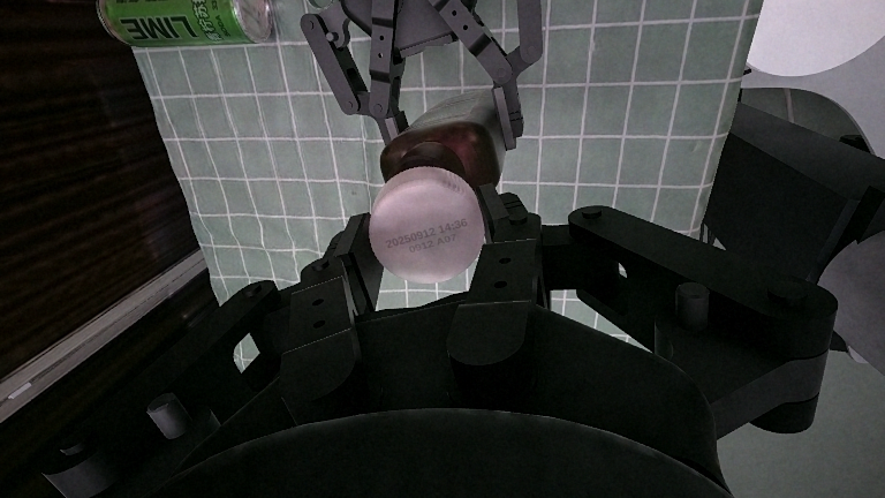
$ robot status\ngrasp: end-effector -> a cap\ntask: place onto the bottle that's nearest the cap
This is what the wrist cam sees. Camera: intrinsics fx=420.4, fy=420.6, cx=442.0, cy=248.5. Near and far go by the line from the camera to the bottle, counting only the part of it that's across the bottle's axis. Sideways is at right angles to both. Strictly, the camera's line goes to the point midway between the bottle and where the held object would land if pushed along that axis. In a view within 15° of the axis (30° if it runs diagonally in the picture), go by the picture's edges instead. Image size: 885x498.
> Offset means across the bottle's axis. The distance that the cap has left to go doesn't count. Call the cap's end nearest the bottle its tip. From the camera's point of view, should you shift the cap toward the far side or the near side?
The far side
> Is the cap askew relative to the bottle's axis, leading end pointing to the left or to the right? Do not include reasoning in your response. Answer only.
Left
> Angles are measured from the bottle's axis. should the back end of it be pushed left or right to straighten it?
left
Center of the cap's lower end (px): (426, 218)
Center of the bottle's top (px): (422, 192)
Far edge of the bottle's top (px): (405, 221)
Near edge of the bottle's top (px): (441, 161)
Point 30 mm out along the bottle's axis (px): (404, 219)
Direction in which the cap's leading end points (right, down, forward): [-0.05, -0.49, 0.87]
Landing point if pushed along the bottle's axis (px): (442, 190)
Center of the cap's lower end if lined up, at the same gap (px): (403, 221)
